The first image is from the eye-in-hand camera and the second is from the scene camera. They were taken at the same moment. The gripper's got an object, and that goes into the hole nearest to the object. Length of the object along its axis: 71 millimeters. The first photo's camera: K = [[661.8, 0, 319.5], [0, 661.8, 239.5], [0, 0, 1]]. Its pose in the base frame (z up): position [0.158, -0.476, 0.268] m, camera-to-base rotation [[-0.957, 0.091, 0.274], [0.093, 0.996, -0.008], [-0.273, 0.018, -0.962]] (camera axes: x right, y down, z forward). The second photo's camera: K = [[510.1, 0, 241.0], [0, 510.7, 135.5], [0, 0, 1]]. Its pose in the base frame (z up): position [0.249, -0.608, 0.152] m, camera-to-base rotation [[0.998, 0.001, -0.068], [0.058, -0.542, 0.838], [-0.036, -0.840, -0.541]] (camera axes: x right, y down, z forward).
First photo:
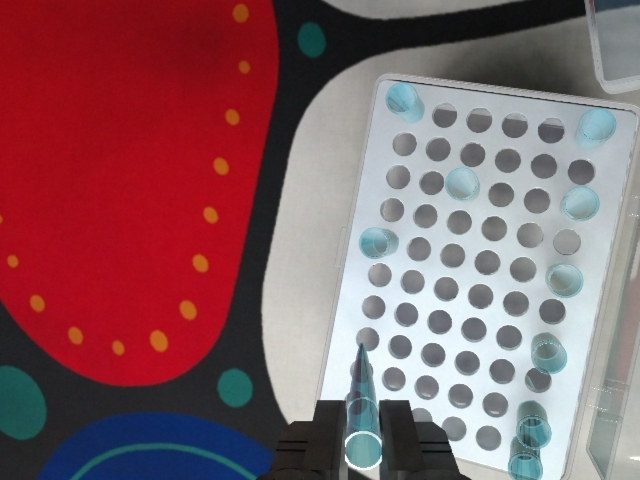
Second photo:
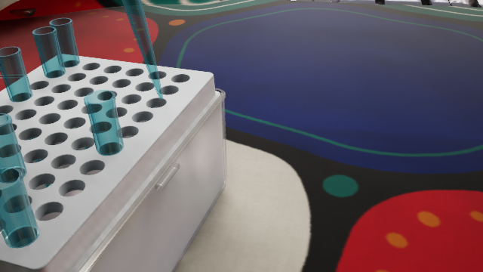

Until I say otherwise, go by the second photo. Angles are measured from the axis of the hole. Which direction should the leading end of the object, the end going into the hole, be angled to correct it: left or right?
left

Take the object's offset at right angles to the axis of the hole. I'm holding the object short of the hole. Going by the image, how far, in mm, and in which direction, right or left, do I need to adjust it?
2.2 mm, left

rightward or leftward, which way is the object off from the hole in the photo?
rightward

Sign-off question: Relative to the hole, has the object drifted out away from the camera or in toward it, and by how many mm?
Out away from the camera, 1.0 mm

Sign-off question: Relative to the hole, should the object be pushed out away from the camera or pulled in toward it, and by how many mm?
In toward the camera, 1.0 mm

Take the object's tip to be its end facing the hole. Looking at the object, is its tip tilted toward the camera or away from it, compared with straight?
toward

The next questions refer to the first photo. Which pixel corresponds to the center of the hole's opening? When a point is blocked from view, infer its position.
[367, 339]

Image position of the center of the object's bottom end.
[361, 344]

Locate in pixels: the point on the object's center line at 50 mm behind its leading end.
[362, 409]

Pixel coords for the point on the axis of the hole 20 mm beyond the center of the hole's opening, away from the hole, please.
[353, 350]

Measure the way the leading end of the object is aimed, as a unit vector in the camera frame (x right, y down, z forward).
[0.06, -0.16, 0.99]

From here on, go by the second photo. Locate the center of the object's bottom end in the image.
[161, 98]

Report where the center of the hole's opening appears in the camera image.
[156, 102]

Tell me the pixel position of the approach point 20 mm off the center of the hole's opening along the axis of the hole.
[148, 52]

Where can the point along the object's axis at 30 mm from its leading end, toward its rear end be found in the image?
[137, 18]

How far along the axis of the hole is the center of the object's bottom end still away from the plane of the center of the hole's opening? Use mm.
0.9 mm

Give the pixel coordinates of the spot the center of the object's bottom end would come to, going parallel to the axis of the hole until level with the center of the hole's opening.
[161, 100]

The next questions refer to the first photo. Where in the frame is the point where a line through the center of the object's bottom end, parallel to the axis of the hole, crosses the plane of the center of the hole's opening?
[362, 344]
